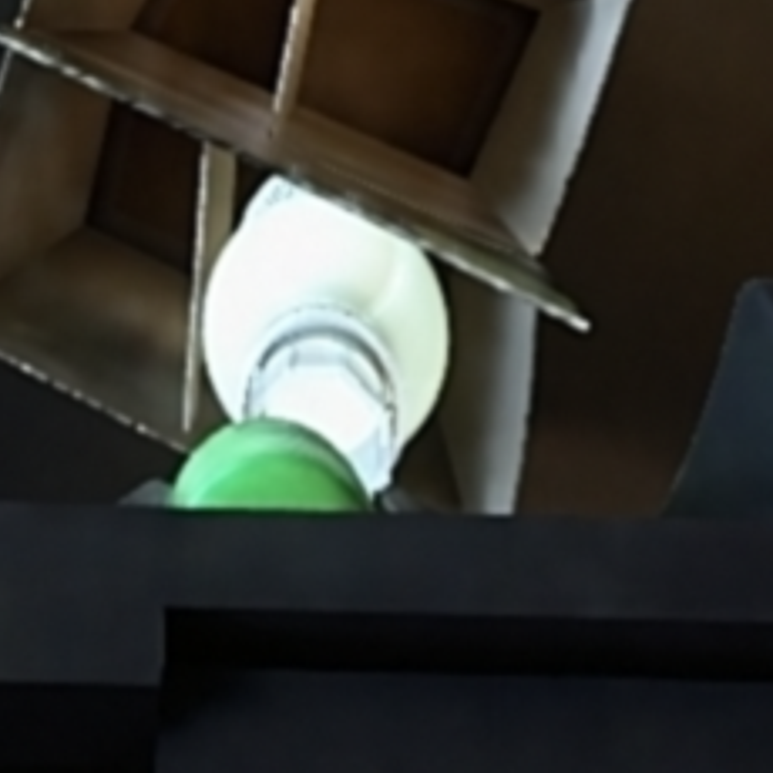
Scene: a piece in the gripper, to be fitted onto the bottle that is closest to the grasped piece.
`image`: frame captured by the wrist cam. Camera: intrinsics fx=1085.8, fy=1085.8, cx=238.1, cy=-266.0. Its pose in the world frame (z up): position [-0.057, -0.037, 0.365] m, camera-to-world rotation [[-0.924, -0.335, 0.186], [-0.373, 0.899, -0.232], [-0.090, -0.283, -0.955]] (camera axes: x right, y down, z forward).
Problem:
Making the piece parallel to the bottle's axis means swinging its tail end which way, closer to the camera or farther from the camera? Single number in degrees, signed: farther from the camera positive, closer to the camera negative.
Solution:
+6

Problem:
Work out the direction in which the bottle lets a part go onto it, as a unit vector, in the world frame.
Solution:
[0.00, 0.00, -1.00]

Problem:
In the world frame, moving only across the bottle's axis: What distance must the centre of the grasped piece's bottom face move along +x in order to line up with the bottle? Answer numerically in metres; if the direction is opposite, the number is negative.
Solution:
-0.0033

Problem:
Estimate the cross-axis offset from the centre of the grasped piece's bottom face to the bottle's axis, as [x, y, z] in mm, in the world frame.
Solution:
[-3.3, -6.5, 0.0]

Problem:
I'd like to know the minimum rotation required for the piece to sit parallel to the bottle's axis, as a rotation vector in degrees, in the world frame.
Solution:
[-7, 3, 0]

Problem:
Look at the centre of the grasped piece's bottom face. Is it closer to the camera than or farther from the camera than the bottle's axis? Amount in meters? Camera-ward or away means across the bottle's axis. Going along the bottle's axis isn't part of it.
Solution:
farther, 0.0055 m

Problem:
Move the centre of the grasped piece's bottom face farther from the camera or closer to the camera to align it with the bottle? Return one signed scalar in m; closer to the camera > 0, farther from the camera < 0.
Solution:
+0.0055

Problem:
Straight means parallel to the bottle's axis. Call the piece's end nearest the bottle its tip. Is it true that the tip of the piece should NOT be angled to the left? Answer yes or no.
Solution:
yes

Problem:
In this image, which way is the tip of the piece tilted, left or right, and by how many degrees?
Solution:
Left, 5 degrees

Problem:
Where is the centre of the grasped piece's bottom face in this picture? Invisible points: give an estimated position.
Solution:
(269, 540)

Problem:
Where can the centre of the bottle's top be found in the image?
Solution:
(317, 446)

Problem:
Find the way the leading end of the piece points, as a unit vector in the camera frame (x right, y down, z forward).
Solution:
[-0.02, 0.38, 0.93]

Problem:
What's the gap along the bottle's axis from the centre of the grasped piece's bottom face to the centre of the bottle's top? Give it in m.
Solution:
0.0174 m

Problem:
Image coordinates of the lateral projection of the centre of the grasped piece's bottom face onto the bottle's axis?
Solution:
(314, 495)

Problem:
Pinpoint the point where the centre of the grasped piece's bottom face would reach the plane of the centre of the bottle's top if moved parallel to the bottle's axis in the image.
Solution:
(277, 485)
